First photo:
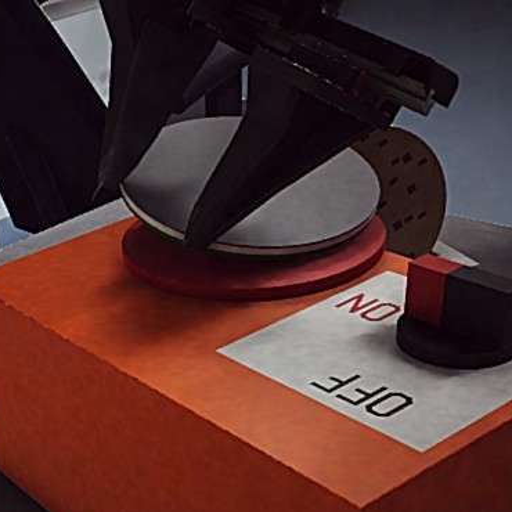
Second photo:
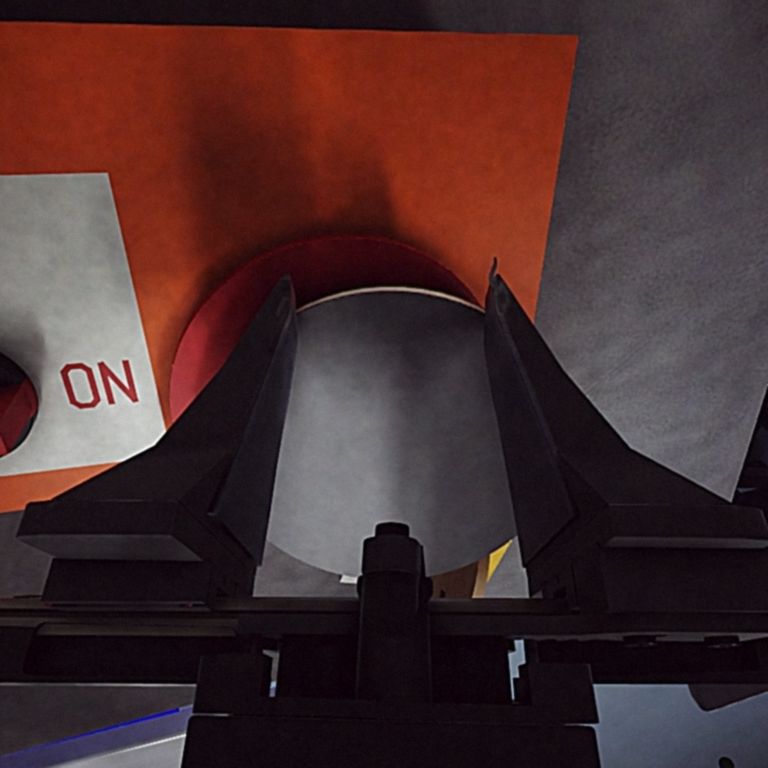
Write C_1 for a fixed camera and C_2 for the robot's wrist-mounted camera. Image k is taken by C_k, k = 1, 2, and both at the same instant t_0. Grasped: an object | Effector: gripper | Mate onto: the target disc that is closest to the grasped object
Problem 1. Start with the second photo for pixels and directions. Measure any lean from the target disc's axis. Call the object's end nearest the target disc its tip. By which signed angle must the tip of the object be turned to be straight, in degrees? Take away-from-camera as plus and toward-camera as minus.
-4.6°
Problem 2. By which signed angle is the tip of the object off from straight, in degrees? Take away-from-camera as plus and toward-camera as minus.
+4.6°
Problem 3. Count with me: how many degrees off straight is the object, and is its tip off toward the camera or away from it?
4.6 degrees, away from the camera.
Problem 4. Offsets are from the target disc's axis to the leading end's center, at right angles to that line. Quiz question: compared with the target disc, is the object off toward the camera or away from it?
Away from it
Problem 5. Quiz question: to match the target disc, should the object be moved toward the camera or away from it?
Toward it
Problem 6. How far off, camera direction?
12.9 mm too far from the camera.
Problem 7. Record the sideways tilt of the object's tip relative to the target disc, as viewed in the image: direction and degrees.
Right, 12.5°
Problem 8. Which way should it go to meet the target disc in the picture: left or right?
Left
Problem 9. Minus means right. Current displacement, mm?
-9.1 mm
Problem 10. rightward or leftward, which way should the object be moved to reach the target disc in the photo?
leftward
